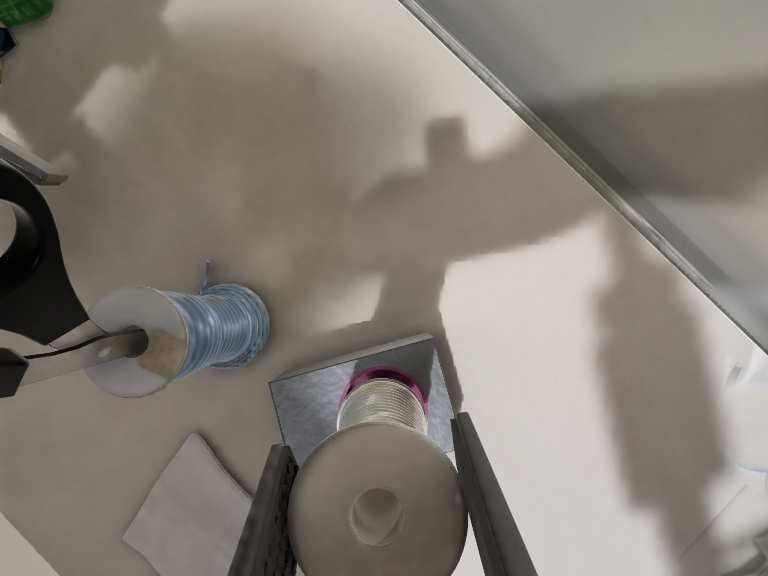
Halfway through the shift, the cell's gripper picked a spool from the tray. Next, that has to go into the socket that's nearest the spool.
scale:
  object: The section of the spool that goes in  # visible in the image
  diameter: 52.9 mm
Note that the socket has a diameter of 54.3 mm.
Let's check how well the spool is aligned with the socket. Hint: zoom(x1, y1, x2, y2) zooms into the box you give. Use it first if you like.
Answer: zoom(200, 246, 530, 576)
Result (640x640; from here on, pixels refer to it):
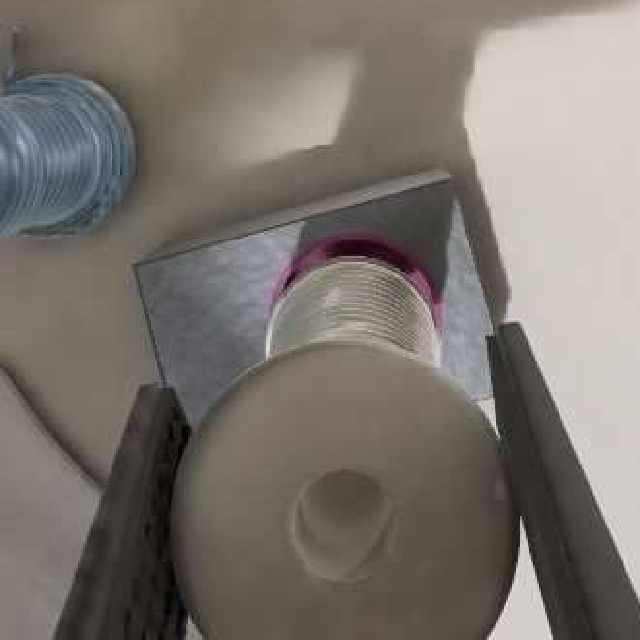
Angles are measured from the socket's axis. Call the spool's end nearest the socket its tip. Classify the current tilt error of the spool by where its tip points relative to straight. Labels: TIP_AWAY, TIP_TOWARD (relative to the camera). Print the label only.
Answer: TIP_AWAY
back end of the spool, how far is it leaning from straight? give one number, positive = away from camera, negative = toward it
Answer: -5°
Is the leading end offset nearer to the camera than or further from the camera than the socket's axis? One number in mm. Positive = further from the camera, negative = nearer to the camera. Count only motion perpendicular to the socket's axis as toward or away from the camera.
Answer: -0.5
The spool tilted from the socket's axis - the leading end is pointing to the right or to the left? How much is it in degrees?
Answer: 0 deg
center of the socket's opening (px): (355, 319)
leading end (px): (353, 345)
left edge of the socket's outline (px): (276, 317)
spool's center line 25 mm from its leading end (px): (352, 370)
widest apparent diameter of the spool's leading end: 182 px
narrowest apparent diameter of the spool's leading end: 174 px
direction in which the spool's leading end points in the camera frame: [0.01, 0.12, 0.99]
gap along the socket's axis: 27.0 mm
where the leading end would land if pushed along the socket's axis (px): (354, 317)
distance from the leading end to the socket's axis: 0.8 mm
